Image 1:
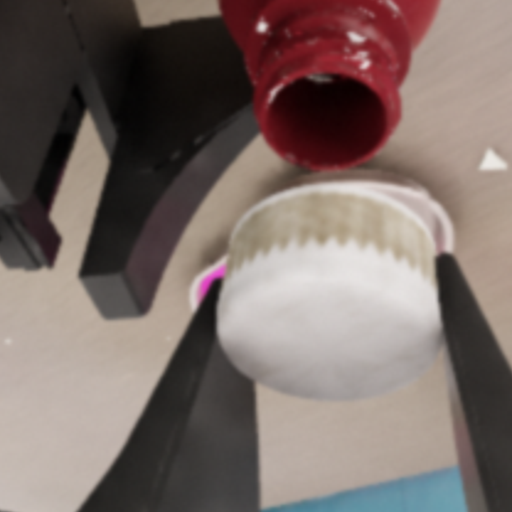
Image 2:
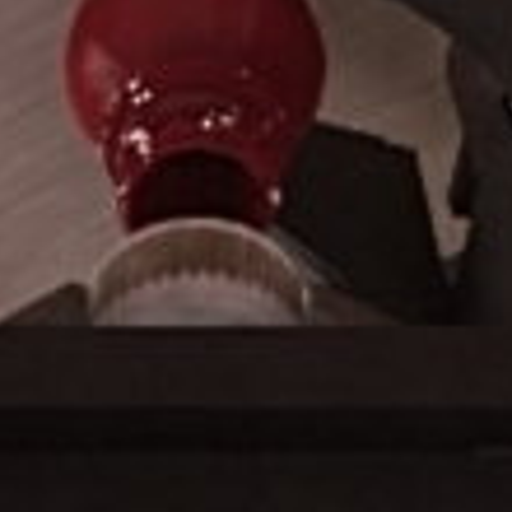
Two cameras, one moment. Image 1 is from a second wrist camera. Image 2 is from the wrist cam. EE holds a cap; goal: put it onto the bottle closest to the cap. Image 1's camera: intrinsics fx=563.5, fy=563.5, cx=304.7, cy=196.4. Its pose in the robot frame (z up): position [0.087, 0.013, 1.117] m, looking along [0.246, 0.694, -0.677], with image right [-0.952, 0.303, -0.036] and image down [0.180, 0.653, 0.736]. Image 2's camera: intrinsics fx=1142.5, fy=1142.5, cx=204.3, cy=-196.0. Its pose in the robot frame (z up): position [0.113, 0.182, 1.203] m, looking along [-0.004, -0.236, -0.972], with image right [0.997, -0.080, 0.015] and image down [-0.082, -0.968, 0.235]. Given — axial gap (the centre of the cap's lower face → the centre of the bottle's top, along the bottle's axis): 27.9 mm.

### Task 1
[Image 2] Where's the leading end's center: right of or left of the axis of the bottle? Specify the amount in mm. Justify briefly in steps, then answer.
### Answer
Leading end at (195, 308), bottle at (197, 208)
Gap along the axis ≈ 27.9 mm
Pushed straight on, it lands at (193, 193)
Its miss has a component of 3.5 px left
Scale that way ≈ 6.21 px/mm
Offset = 3.5 / 6.21 = 0.6 mm
Final answer: Left, 0.6 mm

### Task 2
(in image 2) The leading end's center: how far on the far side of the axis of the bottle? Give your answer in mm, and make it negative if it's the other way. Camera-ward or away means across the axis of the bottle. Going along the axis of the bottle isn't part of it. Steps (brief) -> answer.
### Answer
Image 2: leading end at (195, 308), bottle at (197, 208)
Image 1: leading end at (331, 259), bottle at (326, 124)
Let g be the gap along the axis, d the offset away from image 2's camera, and s the offset to the right in image 2
s ≈ -0.6 mm
In image 2 it looks 13.0 mm out along the axis: 0.55 g + 0.84 d = 13.0
In image 1 it looks 19.9 mm out along the axis: 0.64 g - 0.75 d + 0.17 s = 19.9
Solving: g = 27.9 mm, d = -2.8 mm
Final answer: -2.8

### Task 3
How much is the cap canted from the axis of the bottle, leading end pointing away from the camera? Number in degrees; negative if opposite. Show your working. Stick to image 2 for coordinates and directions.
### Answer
If it were straight, the cap would be seen about 37° from end-on
It's seen about 43° from end-on
Its back end leans 43 - 37 = 6° away from the camera, so its leading end points towards the camera
Final answer: -6
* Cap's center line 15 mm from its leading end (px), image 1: (328, 348)
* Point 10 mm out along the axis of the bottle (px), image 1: (325, 163)
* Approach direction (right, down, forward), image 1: [0.04, -0.74, 0.68]
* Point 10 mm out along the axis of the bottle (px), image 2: (198, 246)
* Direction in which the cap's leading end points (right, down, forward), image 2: [-0.02, -0.32, 0.95]
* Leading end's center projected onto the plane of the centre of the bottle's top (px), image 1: (332, 135)

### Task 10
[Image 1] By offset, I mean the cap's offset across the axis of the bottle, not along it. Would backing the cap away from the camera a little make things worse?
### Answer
Yes

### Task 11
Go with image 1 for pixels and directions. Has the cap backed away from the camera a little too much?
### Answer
Yes
